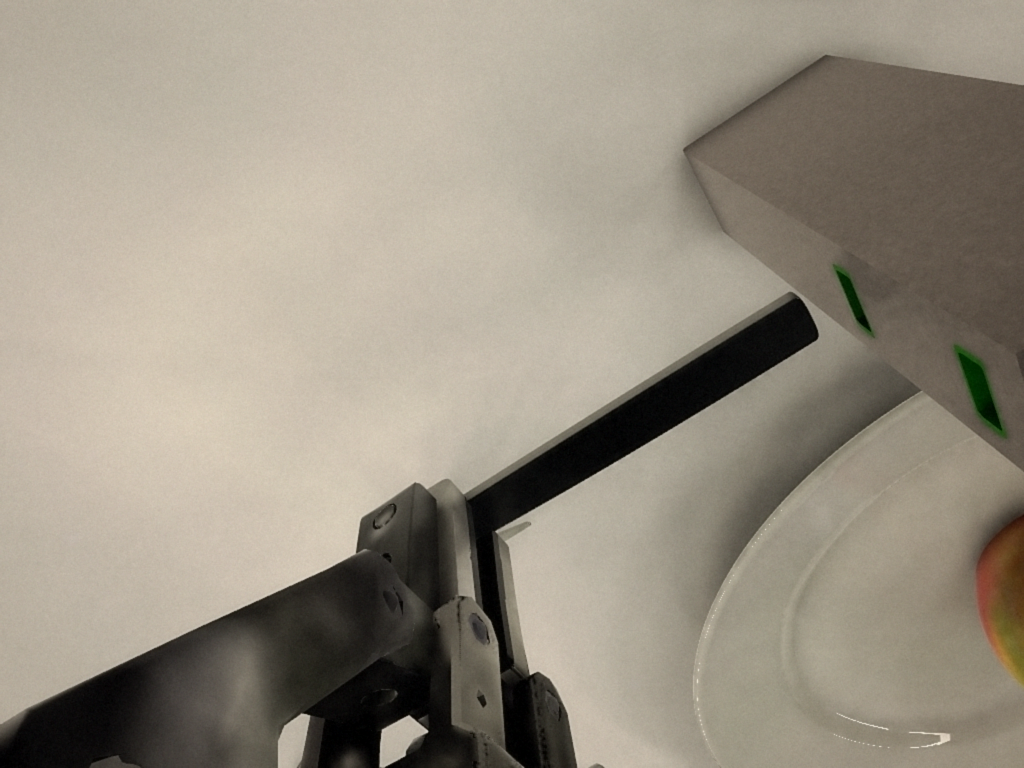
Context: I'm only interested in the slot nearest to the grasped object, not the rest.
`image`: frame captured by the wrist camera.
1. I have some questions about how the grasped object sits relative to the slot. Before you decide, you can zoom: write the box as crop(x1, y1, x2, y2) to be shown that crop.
crop(530, 180, 910, 560)
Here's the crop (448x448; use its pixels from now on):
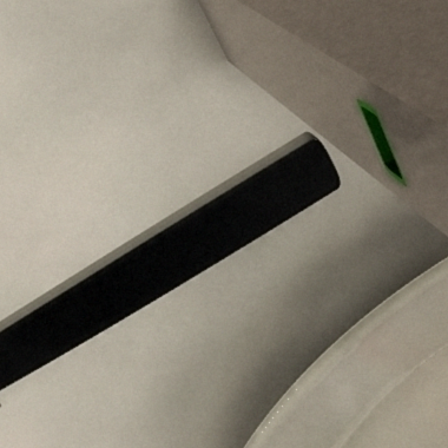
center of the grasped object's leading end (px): (327,156)
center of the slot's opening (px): (381,142)
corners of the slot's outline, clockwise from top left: (359,104), (376,116), (403,180), (385,167)
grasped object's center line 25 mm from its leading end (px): (190,238)
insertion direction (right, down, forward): [0.84, -0.52, -0.18]
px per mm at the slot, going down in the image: 6.6
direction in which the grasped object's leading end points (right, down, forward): [0.83, -0.52, -0.21]
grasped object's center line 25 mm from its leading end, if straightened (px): (190,237)
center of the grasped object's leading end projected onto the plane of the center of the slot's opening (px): (365,134)

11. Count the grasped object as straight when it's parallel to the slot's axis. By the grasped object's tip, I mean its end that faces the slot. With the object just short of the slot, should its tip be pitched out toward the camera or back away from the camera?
Back away from the camera

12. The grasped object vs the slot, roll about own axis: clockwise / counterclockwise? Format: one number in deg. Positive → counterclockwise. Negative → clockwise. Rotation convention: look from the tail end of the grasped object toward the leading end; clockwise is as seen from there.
1

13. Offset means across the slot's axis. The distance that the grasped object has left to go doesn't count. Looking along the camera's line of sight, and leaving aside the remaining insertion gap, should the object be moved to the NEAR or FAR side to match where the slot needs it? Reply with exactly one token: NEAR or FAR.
NEAR
